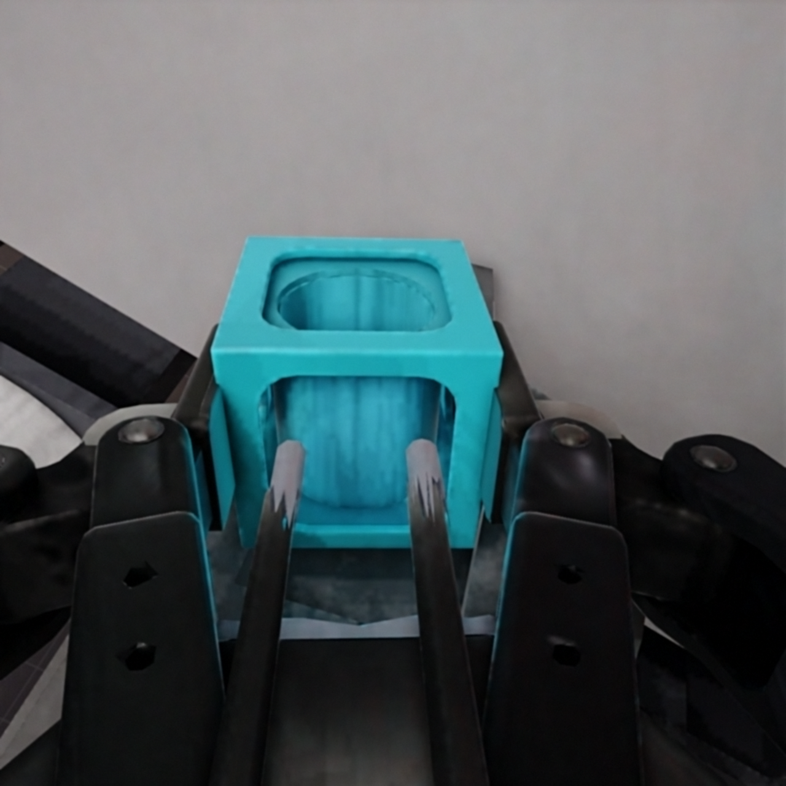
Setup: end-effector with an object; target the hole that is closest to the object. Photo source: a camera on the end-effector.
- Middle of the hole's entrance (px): x=373, y=518
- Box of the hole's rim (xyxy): [230, 417, 494, 651]
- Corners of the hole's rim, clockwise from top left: x=310, y=417, x=494, y=458, x=456, y=651, x=230, y=589
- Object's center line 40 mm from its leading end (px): x=356, y=308
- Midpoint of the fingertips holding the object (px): x=358, y=361
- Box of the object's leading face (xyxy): [240, 406, 474, 555]
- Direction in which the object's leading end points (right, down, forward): [-0.03, 0.82, 0.58]
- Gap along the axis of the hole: 7.7 mm
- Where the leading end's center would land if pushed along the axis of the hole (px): x=357, y=490
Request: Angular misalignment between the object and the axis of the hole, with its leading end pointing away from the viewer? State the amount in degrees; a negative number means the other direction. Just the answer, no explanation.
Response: -12
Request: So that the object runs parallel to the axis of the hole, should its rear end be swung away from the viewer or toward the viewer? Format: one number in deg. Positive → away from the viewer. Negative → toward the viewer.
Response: -12
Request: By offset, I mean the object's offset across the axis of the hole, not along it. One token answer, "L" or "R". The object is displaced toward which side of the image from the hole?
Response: L
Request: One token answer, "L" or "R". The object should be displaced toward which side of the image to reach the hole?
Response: R
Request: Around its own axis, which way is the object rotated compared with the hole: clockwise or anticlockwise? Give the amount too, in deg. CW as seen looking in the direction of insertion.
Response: Anticlockwise, 18°
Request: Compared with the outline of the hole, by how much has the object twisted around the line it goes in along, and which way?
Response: Anticlockwise, 18°.
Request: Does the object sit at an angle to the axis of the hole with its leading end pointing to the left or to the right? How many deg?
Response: 0°
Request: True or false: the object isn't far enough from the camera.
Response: False
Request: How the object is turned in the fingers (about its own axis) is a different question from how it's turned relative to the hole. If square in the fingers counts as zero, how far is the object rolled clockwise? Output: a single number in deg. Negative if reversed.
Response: -1
